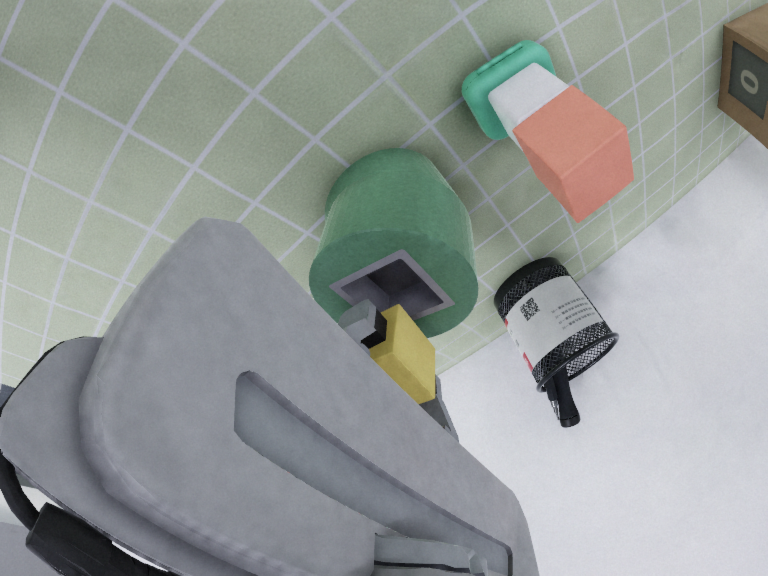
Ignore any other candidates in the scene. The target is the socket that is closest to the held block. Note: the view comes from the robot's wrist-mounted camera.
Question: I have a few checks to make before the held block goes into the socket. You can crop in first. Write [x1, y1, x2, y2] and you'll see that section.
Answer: [320, 220, 530, 430]
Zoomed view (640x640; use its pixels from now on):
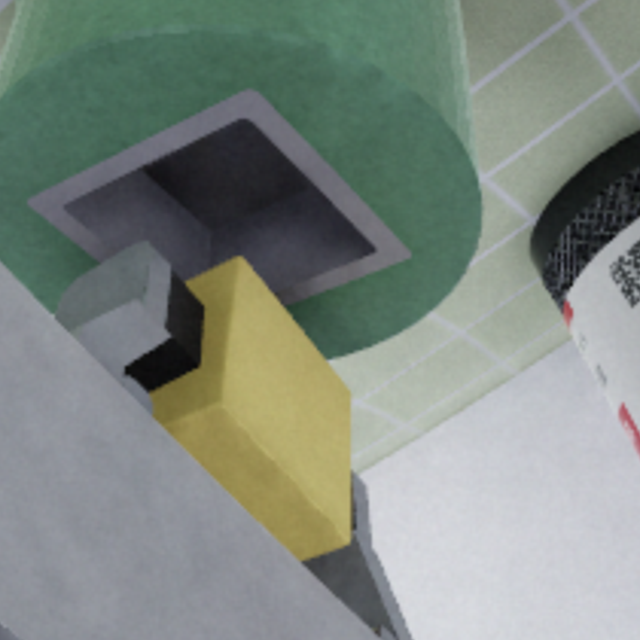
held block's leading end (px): [211, 364]
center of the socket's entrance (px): [220, 229]
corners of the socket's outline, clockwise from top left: [60, 206], [246, 114], [379, 252], [200, 321]
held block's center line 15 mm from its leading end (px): [200, 427]
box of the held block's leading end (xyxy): [69, 250, 354, 459]
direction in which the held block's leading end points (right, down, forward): [0.13, -0.56, 0.82]
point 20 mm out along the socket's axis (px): [209, 336]
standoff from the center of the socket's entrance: 9 mm
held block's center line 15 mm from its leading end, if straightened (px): [203, 442]
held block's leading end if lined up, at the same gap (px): [216, 273]
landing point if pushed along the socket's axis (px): [216, 322]
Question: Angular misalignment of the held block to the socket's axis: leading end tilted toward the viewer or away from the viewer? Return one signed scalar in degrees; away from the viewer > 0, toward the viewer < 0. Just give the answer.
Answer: 14.5
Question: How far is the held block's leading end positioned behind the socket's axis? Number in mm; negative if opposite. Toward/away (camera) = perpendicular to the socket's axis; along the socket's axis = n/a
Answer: 25
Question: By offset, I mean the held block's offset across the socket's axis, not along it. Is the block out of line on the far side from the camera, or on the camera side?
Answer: On the far side from the camera, 25 mm.
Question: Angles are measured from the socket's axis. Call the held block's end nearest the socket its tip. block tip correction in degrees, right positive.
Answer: -2.6
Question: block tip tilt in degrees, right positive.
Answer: 2.6
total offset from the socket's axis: 25 mm
